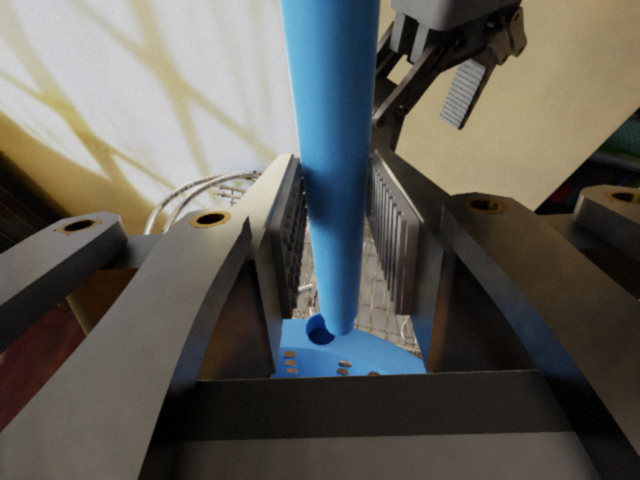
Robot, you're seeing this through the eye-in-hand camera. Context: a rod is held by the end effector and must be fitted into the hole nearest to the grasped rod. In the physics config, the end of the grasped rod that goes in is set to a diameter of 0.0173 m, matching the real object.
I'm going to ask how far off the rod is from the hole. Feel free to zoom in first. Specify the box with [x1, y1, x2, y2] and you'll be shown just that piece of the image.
[280, 260, 400, 380]
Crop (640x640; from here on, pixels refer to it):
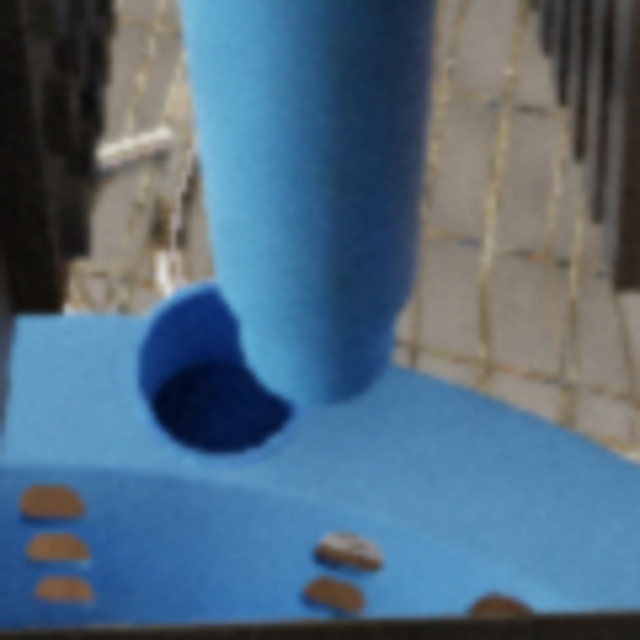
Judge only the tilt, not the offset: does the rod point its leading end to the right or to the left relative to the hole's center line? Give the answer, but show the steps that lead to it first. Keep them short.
Leading end at (318, 335)
50 mm back along its center line: (311, 86)
If it were straight, that would be at (361, 148)
The difference has a component of 59.3 px to the left
At about 11.42 px/mm, that's 59.3 / 11.42 = 5.2 mm
Its top leans asin(5.2 / 50) = 6° that way, so its leading end points to the right
Final answer: right
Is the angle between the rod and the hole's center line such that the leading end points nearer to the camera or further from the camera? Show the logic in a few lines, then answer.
If it were straight, the rod would be seen about 19° from end-on
It's seen about 25° from end-on
Its top leans 25 - 19 = 6° further from the camera, so its leading end points nearer to the camera
Final answer: nearer
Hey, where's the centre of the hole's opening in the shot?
(222, 370)
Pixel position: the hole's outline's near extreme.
(207, 453)
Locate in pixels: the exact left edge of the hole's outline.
(141, 356)
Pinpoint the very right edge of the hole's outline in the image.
(304, 385)
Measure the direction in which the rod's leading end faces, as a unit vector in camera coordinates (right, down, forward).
[0.06, 0.64, 0.76]
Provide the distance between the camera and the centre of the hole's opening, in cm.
20.7 cm
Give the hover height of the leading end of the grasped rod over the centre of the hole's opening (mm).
13.1
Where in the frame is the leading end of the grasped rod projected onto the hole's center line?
(225, 334)
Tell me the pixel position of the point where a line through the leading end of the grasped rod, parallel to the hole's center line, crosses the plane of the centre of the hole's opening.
(310, 371)
